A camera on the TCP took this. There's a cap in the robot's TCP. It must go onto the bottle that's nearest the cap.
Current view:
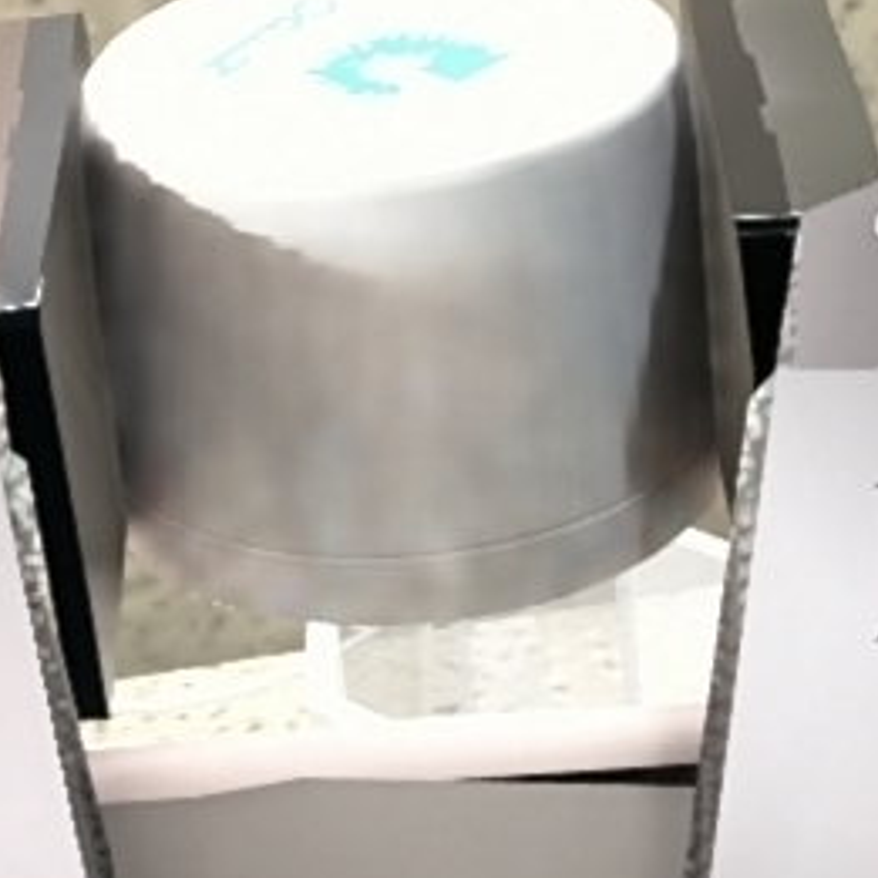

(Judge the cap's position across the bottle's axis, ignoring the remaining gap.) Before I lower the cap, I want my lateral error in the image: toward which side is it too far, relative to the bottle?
The left.
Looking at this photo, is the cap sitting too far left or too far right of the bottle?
It's sitting too far left.
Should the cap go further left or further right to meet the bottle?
right
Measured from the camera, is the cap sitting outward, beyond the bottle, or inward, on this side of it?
Outward
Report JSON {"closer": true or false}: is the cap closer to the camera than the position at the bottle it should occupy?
{"closer": false}
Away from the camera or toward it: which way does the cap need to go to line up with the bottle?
toward
